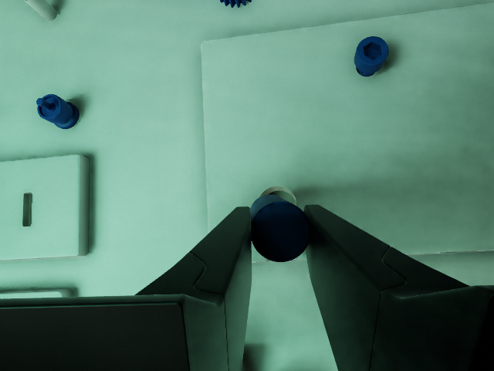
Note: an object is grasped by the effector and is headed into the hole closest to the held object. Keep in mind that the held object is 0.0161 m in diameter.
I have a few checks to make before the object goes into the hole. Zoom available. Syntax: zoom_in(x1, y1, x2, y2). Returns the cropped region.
zoom_in(200, 140, 330, 270)
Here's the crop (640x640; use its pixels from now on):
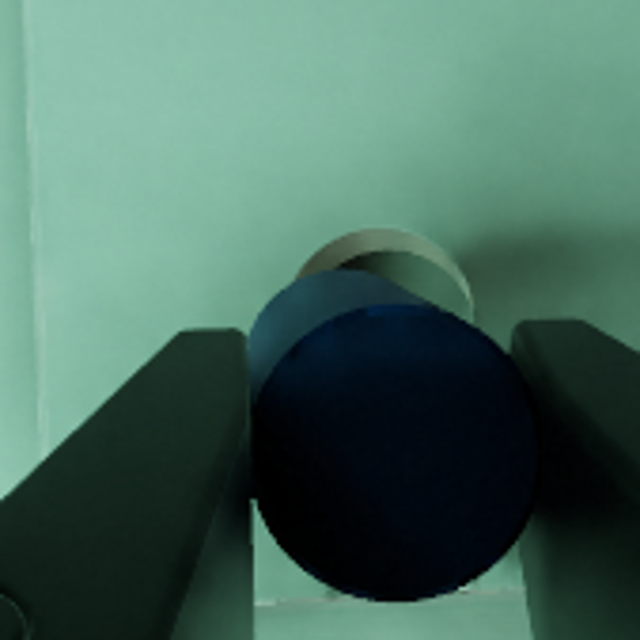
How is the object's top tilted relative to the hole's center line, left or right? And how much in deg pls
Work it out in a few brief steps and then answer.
Bottom at [342, 369]
30 mm back along its center line: [370, 413]
If it were straight, that would be at [302, 336]
The difference has a component of 66.2 px right
At about 15.5 px/mm, that's 66.2 / 15.5 = 4.3 mm
Its top leans asin(4.3 / 30) = 8° that way, so its bottom points left
=> 8° right
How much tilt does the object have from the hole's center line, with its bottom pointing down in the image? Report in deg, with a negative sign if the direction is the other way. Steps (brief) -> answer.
Bottom at [342, 369]
30 mm back along its center line: [370, 413]
If it were straight, that would be at [302, 336]
The difference has a component of 76.7 px down in the image
At about 15.65 px/mm, that's 76.7 / 15.65 = 4.9 mm
Its top leans asin(4.9 / 30) = 9° that way, so its bottom points up in the image
=> -9
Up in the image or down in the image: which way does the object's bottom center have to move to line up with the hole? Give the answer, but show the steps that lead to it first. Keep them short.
Bottom at [342, 369], hole at [378, 323]
Gap along the axis ≈ 14.3 mm
Pushed straight in, it lands at [356, 381]
Its miss has a component of 57.1 px down in the image
Scale that way ≈ 11.42 px/mm
Offset = 57.1 / 11.42 = 5.0 mm
=> Up
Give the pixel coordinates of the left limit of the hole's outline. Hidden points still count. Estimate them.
[283, 325]
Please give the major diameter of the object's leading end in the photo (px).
202
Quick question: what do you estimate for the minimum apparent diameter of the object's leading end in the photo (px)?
199
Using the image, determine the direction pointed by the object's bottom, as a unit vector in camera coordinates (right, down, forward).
[0.00, -0.02, 1.00]
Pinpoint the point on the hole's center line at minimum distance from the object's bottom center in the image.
[367, 306]
